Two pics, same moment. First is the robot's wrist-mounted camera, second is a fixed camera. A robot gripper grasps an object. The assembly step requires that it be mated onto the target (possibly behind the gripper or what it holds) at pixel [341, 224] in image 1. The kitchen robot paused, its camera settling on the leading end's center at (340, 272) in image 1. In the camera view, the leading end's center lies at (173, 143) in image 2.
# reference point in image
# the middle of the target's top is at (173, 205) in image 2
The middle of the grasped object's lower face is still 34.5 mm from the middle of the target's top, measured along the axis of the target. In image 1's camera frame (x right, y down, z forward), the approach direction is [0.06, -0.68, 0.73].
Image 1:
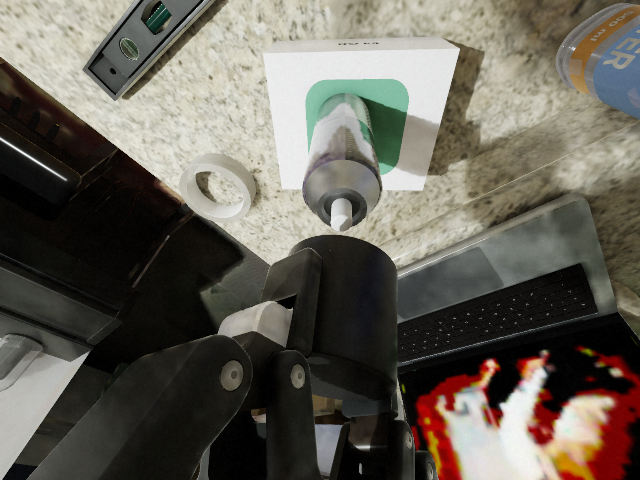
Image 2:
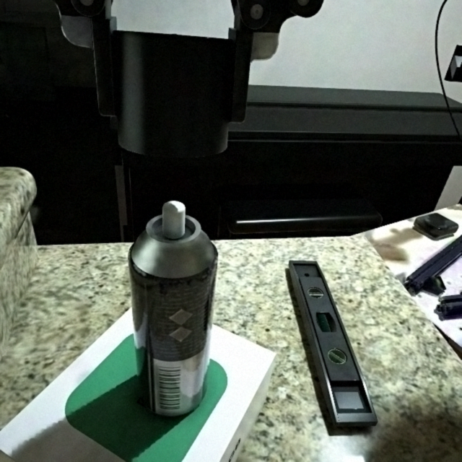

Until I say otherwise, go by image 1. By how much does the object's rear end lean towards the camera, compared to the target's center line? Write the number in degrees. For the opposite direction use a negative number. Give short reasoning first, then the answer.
Leading end at (340, 272)
30 mm back along its center line: (329, 334)
If it were straight, that would be at (339, 332)
The difference has a component of 3.2 px further from the camera
At about 1.29 px/mm, that's 3.2 / 1.29 = 2.5 mm
Its rear end leans asin(2.5 / 30) = 5° that way, so its leading end points nearer to the camera
=> -5
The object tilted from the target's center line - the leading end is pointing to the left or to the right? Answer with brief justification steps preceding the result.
Leading end at (340, 272)
30 mm back along its center line: (329, 334)
If it were straight, that would be at (339, 332)
The difference has a component of 9.7 px to the left
At about 2.57 px/mm, that's 9.7 / 2.57 = 3.8 mm
Its rear end leans asin(3.8 / 30) = 7° that way, so its leading end points to the right
=> right
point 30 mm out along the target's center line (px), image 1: (341, 265)
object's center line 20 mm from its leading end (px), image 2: (174, 100)
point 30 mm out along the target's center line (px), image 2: (173, 152)
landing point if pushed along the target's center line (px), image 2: (173, 205)
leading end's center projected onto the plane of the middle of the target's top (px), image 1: (340, 225)
